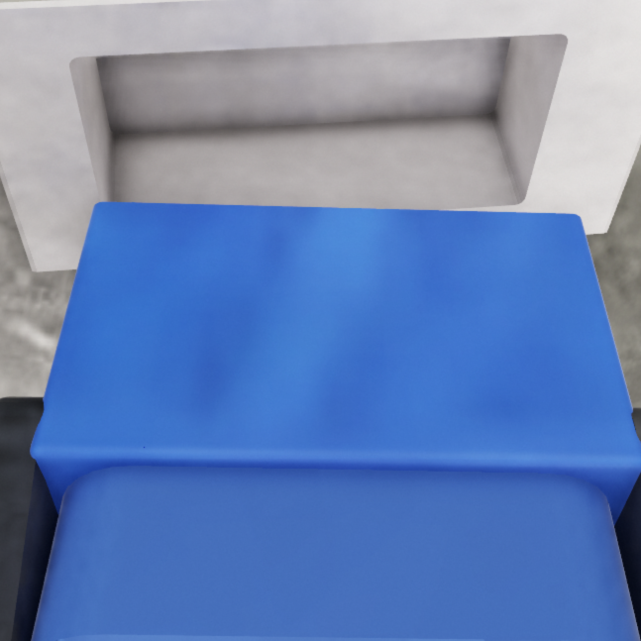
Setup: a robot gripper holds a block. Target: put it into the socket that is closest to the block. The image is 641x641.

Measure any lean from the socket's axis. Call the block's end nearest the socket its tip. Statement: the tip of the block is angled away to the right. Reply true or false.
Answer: true

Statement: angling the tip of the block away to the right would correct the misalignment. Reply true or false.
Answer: false

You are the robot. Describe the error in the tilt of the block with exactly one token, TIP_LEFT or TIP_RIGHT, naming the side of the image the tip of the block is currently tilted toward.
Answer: TIP_RIGHT

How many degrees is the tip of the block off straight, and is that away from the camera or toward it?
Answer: 7.1°, away from the camera

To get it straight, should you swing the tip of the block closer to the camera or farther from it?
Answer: closer

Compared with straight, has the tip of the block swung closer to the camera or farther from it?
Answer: farther

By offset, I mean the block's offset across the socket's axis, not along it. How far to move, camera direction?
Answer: 11 mm toward the camera.

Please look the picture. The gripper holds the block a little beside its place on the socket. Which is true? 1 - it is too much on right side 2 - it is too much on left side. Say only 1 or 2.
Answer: 2

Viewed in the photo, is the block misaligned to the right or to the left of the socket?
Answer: Left
